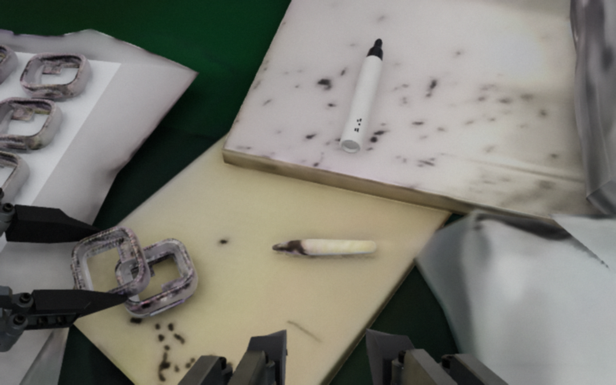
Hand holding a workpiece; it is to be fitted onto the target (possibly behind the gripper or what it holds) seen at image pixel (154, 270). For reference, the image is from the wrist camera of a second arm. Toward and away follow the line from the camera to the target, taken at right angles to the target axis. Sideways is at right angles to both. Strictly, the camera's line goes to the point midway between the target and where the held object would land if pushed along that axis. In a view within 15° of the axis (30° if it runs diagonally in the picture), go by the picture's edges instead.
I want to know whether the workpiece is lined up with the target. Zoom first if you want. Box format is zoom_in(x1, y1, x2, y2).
zoom_in(0, 70, 300, 370)
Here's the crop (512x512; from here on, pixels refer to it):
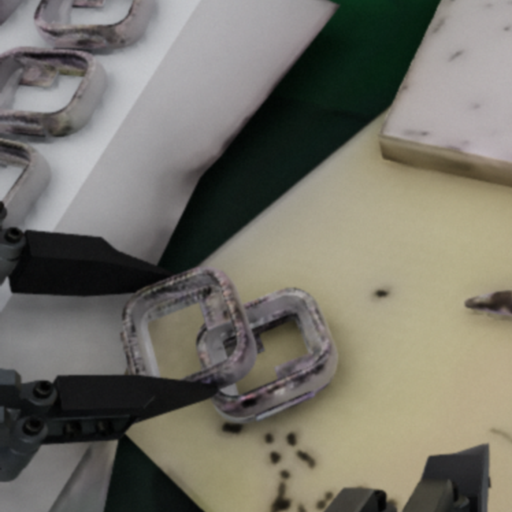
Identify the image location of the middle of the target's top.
(262, 343)
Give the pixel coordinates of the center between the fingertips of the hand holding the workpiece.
(201, 335)
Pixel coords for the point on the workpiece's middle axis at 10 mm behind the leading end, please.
(184, 328)
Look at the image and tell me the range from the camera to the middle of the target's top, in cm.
35.5 cm
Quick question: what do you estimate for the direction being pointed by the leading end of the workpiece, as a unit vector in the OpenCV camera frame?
[0.02, 0.56, 0.83]
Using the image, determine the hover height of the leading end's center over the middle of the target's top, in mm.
1.4 mm
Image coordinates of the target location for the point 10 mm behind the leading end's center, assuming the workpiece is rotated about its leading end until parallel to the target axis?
(185, 328)
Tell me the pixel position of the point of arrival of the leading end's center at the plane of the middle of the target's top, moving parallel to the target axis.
(194, 341)
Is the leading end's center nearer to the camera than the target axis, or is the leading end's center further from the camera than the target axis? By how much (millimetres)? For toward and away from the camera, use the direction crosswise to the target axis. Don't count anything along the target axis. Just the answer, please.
further, 16.5 mm
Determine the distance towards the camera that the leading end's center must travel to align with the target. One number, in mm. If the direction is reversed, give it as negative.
+16.5
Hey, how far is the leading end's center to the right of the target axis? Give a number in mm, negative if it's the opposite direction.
-20.7
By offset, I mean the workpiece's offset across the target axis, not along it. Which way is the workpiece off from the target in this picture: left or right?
left
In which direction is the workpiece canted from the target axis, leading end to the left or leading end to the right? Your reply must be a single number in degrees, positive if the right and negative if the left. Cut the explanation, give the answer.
+1
